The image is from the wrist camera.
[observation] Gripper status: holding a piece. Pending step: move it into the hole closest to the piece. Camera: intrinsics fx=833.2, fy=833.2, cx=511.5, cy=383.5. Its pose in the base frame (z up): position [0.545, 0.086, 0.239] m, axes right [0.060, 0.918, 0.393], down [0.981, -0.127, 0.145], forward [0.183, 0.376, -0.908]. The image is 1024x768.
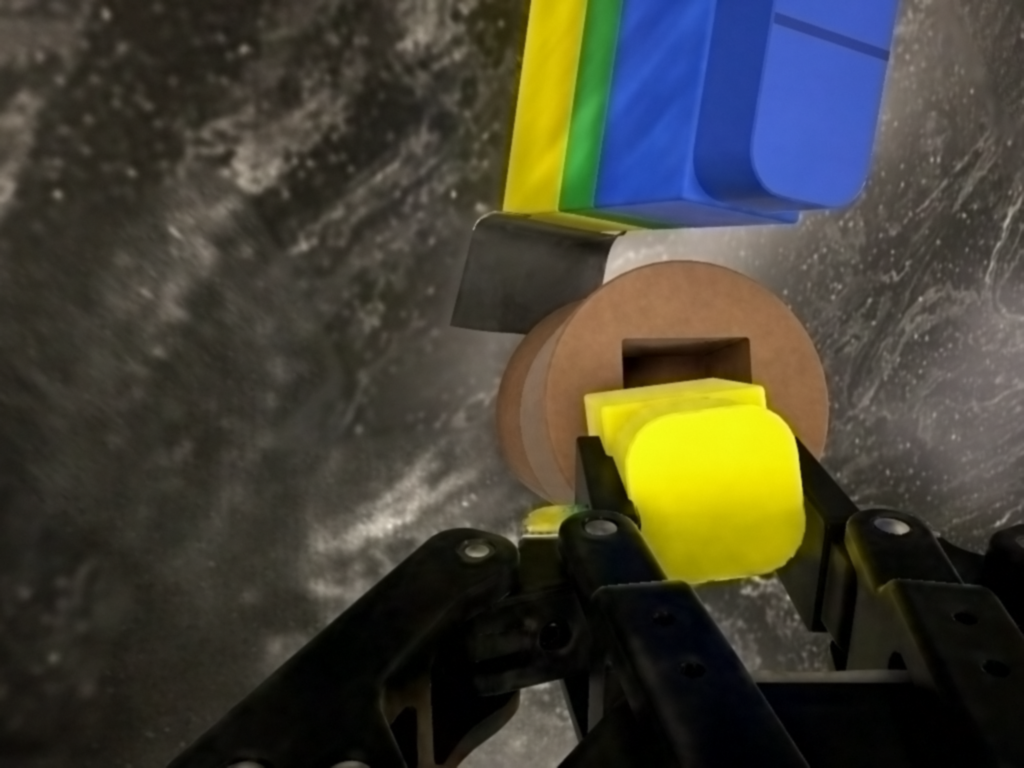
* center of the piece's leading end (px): x=657, y=451
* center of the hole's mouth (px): x=689, y=403
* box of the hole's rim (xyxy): [621, 337, 756, 471]
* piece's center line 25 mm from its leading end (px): x=679, y=467
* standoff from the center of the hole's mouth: 5.1 mm
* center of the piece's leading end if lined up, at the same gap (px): x=695, y=401
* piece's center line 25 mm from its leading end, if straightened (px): x=692, y=448
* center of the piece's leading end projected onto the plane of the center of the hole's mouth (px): x=651, y=452
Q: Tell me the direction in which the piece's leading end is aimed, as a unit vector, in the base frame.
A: [0.14, 0.38, -0.91]
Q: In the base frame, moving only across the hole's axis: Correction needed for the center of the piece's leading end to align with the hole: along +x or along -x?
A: -x
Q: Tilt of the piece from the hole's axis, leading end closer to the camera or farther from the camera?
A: farther
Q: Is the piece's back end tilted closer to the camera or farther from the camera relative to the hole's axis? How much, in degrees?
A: 8° closer
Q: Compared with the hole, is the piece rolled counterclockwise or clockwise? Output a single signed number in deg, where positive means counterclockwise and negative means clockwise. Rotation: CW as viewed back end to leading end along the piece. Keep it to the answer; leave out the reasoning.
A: +6
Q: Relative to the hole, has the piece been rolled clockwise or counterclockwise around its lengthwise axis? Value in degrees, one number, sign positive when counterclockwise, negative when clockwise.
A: +6
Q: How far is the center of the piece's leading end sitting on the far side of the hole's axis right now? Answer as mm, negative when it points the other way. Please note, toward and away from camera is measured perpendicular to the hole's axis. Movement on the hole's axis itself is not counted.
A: -11.3
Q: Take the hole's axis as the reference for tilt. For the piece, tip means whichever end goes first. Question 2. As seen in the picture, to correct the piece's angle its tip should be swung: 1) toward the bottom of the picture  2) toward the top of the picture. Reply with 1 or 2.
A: 1
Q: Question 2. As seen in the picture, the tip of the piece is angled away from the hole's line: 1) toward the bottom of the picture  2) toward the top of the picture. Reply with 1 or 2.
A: 2
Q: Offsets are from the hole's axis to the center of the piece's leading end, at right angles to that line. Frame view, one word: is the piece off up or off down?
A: down
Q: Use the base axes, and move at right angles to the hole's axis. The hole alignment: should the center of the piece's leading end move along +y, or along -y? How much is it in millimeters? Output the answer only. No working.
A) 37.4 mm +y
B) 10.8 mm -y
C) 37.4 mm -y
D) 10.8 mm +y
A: D
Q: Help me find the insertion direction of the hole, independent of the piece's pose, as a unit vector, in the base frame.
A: [0.28, 0.26, -0.92]
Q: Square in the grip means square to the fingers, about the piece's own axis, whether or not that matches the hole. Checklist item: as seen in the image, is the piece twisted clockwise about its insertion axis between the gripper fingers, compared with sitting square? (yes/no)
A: No
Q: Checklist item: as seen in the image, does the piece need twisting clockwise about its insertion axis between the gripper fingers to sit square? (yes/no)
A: Yes
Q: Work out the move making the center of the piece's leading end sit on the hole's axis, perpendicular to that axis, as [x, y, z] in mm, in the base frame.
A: [-10.4, 10.8, 0.0]
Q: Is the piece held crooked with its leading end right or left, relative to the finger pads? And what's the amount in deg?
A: 0°
